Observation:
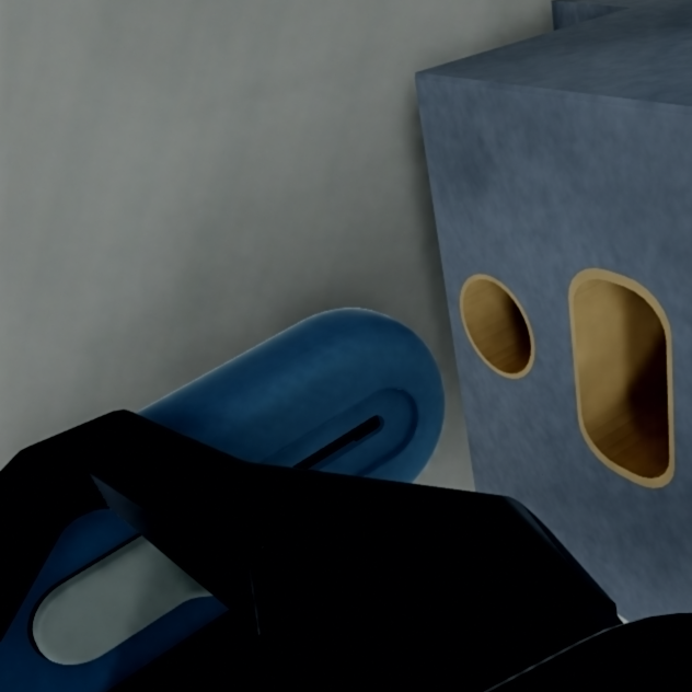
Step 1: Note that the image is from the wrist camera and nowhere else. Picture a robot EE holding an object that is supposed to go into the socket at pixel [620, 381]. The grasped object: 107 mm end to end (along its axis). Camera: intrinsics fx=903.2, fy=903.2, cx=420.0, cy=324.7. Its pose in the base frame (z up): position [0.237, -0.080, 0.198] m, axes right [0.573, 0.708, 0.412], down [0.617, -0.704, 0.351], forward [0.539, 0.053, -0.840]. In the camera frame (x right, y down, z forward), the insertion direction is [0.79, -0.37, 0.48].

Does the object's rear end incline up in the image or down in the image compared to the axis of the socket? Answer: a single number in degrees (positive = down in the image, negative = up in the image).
4
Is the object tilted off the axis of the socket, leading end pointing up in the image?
yes
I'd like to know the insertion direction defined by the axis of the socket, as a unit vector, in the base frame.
[0.48, 0.85, -0.21]
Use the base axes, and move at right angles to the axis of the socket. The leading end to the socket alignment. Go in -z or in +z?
+z
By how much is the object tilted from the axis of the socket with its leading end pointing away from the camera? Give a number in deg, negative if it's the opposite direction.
-6
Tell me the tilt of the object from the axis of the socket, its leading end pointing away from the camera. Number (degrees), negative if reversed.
-6
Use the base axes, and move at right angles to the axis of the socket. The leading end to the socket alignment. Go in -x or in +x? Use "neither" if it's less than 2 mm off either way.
+x
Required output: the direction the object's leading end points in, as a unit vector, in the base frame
[0.38, 0.91, -0.17]
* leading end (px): (429, 363)
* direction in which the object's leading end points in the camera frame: [0.79, -0.46, 0.40]
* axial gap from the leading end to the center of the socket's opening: 30 mm
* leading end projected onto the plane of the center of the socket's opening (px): (572, 291)
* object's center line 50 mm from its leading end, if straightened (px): (112, 522)
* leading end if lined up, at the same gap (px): (481, 463)
